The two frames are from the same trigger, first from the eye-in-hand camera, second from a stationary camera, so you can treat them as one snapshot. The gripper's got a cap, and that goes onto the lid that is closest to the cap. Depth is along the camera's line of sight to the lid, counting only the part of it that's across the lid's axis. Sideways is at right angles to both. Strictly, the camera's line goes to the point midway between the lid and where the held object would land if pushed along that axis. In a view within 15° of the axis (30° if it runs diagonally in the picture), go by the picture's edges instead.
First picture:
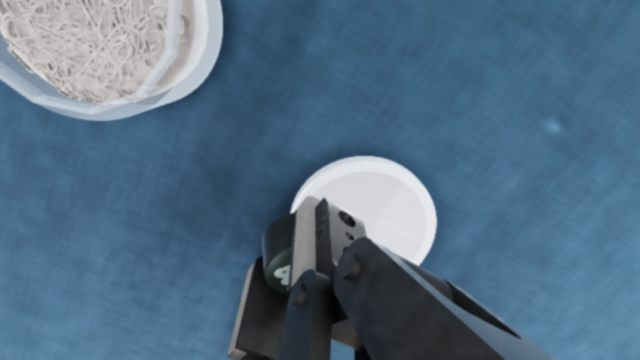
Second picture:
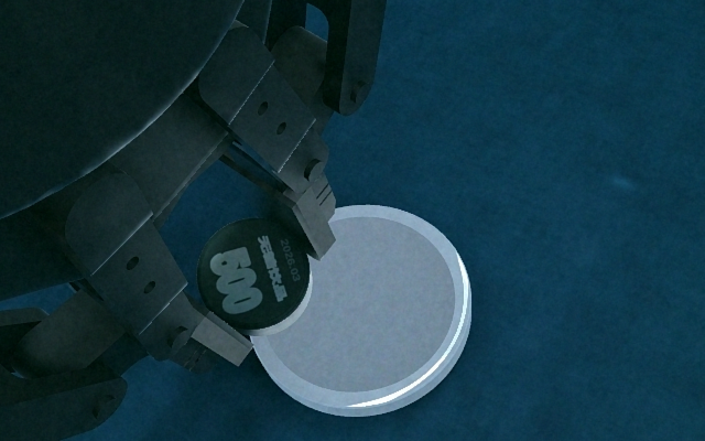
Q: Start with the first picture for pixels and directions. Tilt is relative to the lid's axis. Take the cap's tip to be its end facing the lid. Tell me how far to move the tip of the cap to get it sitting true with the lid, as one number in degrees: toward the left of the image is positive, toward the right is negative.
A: -7°

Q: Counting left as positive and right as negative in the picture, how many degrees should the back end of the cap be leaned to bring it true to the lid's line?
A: 7°

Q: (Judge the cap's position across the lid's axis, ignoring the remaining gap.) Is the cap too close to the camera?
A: Yes.

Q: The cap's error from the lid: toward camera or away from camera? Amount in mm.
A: Toward camera, 3.9 mm.

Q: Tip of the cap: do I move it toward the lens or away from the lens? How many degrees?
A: Away from the lens, 18°

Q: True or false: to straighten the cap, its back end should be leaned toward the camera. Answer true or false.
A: true

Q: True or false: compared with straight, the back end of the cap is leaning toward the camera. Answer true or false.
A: false

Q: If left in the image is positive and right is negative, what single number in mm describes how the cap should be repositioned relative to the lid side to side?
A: -25.1 mm

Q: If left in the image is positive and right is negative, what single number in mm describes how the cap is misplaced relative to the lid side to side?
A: +25.1 mm

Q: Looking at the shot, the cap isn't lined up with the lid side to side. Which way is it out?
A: Left
